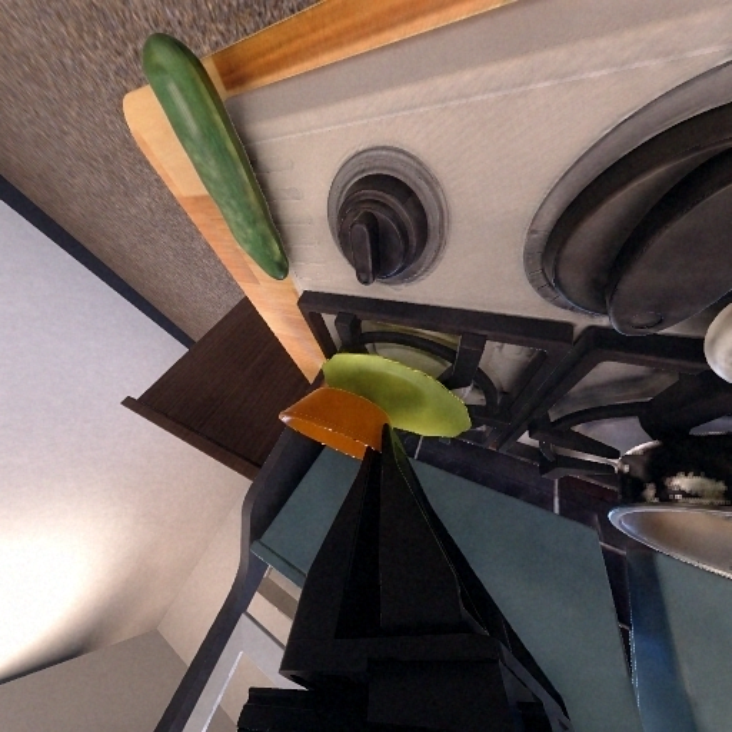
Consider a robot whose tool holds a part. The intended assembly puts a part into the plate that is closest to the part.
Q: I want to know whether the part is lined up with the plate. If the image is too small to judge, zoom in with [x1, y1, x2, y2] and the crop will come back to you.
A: [180, 230, 520, 570]
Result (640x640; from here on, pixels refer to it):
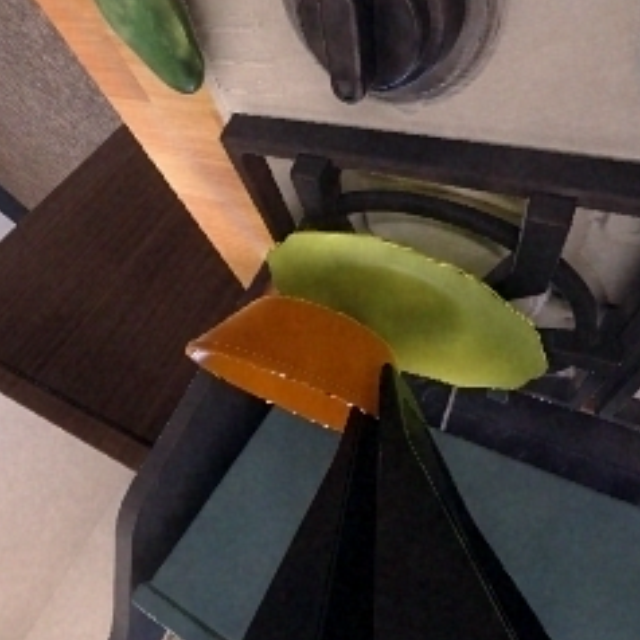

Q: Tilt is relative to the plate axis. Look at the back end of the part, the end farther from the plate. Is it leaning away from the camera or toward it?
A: Away

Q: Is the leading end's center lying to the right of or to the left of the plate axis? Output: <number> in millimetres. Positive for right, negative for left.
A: -21

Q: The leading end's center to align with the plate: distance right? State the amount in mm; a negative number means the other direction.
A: 21

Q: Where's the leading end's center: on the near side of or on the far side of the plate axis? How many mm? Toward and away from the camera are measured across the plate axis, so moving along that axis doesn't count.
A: Unclear from this view: somewhere between 1 mm to the far side and 12 mm to the far side. A closer look or another angle would help.

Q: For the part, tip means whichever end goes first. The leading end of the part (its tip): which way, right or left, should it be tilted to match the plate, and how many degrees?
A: Right, 4°

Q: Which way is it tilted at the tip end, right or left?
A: left

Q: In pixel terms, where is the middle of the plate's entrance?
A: (394, 323)

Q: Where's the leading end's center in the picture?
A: (325, 330)

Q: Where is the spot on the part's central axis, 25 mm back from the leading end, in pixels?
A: (298, 397)

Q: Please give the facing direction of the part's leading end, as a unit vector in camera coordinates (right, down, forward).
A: [0.34, -0.82, 0.45]

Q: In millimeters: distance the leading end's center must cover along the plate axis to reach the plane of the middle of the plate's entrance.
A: 11 mm

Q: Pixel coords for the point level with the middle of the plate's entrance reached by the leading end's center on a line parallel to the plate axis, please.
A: (338, 305)

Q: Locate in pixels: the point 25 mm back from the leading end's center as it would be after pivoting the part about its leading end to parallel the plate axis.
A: (294, 395)
